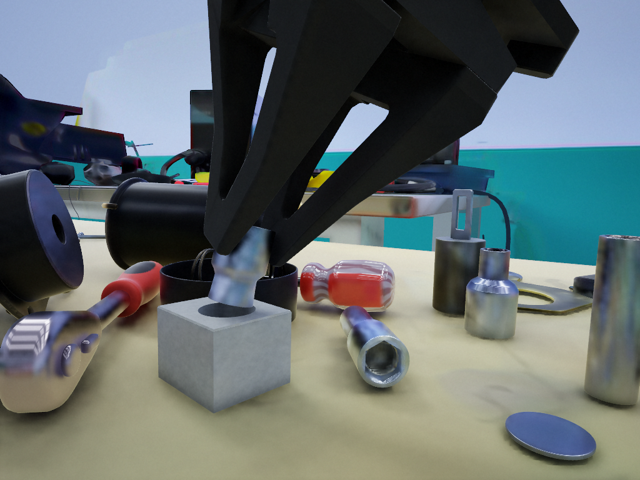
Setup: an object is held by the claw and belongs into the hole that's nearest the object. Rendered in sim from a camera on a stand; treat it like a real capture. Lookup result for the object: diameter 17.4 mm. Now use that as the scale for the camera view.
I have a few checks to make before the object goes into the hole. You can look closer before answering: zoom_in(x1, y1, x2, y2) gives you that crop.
zoom_in(160, 220, 290, 350)
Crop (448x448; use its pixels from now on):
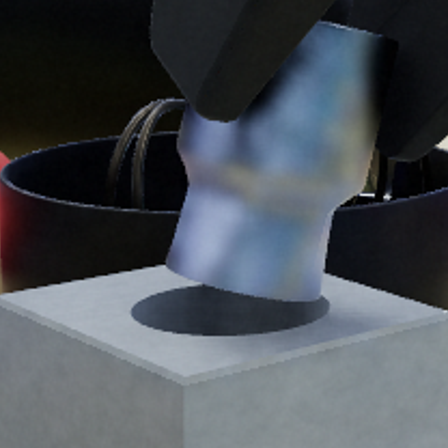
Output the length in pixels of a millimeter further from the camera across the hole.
2.9
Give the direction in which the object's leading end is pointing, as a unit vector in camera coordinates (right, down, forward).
[-0.23, 0.97, -0.04]
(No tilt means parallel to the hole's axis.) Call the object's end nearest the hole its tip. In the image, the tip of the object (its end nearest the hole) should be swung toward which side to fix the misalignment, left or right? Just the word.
right
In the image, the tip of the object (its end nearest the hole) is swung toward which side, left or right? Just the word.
left
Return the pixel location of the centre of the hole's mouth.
(231, 307)
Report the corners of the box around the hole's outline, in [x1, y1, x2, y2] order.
[130, 282, 330, 336]
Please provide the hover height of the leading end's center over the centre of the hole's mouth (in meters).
0.0029 m
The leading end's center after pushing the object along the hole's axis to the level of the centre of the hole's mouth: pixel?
(242, 313)
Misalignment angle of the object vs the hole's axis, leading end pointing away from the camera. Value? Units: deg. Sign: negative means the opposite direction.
-6
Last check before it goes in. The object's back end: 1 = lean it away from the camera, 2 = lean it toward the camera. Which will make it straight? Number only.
2
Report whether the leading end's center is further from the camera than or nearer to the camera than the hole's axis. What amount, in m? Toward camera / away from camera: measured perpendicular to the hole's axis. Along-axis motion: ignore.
nearer, 0.0019 m
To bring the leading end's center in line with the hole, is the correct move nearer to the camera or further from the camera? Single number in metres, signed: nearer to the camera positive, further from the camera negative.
-0.0019
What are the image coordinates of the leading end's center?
(242, 282)
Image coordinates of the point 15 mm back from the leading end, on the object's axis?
(281, 122)
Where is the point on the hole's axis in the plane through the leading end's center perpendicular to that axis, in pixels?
(231, 277)
